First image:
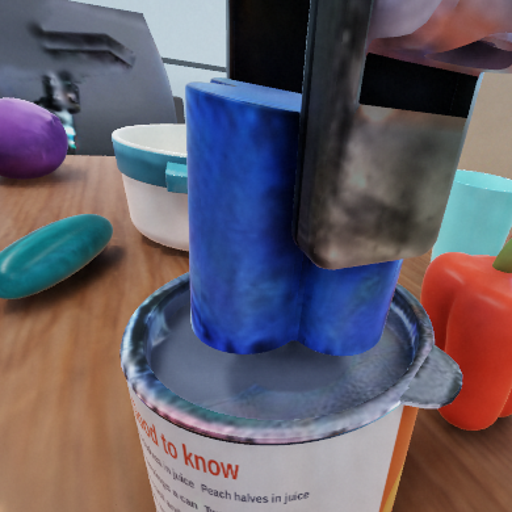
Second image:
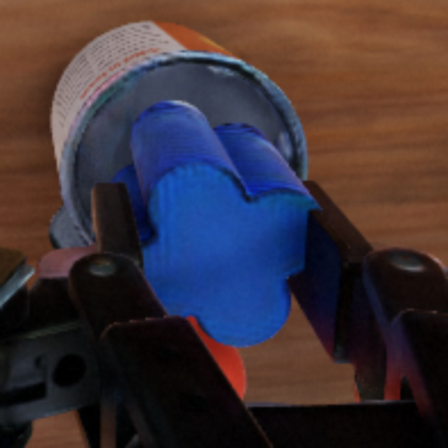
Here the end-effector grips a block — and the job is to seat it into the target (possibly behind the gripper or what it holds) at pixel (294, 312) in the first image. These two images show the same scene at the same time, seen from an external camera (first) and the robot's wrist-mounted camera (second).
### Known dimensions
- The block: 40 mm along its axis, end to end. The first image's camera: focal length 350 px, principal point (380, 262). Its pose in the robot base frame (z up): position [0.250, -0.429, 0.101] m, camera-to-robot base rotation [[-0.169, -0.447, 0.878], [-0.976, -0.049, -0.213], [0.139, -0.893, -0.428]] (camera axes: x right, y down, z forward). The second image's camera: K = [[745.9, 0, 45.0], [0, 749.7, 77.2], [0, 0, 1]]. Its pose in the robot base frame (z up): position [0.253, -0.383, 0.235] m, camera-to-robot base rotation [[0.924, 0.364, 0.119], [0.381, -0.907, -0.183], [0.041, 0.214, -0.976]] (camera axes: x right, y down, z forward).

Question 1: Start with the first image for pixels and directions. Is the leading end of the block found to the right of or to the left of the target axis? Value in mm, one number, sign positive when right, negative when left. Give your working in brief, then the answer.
Leading end at (293, 297), target at (294, 312)
Gap along the axis ≈ 4.1 mm
Pushed straight in, it lands at (293, 312)
Its miss has a component of 1.4 px left
Scale that way ≈ 4.54 px/mm
Offset = 1.4 / 4.54 = 0.3 mm
Answer: -0.3
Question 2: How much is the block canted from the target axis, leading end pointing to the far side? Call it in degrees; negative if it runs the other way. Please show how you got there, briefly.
If it were straight, the block would be seen about 58° from end-on
It's seen about 56° from end-on
Its rear end leans 58 - 56 = 2° to the near side, so its leading end points to the far side
Answer: 2
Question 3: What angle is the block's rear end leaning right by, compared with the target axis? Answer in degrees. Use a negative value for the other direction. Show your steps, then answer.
Leading end at (293, 297)
10 mm back along its center line: (298, 258)
If it were straight, that would be at (295, 256)
The difference has a component of 3.7 px right
At about 4.91 px/mm, that's 3.7 / 4.91 = 0.8 mm
Its rear end leans asin(0.8 / 10) = 5° that way, so its leading end points left
Answer: 5
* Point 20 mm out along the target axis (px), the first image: (297, 230)
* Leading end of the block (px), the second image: (188, 178)
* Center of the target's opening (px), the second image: (185, 174)
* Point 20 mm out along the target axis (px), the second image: (204, 203)
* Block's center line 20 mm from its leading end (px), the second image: (203, 213)
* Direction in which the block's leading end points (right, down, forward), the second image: [0.02, -0.27, 0.96]
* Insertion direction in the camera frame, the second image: [-0.04, -0.21, 0.98]
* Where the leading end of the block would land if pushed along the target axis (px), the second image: (185, 173)
